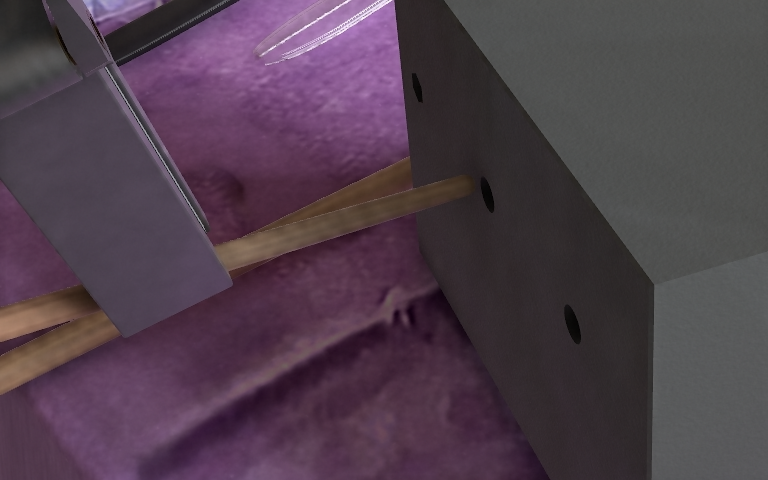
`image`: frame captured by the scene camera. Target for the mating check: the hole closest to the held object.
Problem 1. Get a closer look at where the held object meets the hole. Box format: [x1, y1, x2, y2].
[370, 90, 540, 260]
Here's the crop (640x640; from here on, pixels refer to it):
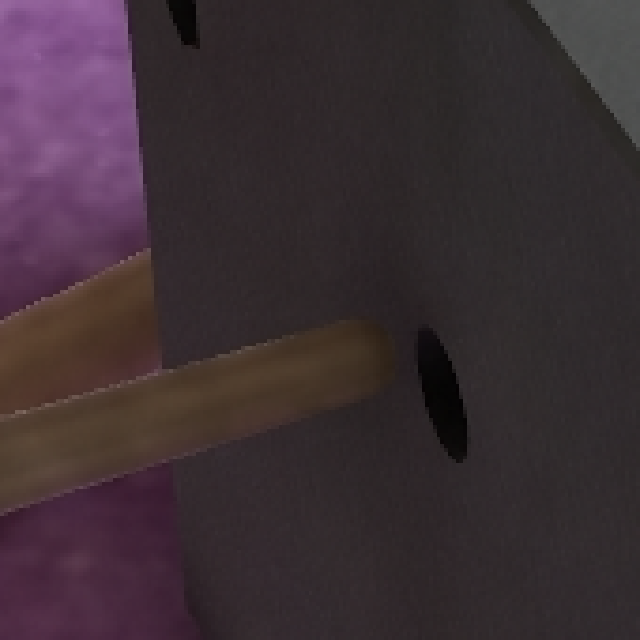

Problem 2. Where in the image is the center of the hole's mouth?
(441, 394)

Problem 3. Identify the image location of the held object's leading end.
(391, 348)

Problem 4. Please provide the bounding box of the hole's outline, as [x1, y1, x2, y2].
[415, 325, 468, 463]

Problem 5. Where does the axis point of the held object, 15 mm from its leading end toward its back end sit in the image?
(112, 432)

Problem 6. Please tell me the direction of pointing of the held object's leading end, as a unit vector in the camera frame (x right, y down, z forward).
[0.94, -0.28, 0.20]

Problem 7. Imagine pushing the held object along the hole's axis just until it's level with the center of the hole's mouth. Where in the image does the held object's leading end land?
(426, 338)

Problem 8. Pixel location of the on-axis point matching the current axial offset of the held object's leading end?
(406, 404)

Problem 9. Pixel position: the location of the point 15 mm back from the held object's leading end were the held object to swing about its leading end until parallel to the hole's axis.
(110, 426)

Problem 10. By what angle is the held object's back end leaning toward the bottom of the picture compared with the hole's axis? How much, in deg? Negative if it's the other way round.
1

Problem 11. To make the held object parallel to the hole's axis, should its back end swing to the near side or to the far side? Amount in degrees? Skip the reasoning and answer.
Far side, 1°

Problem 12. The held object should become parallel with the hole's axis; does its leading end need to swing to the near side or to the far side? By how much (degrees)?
Near side, 1°
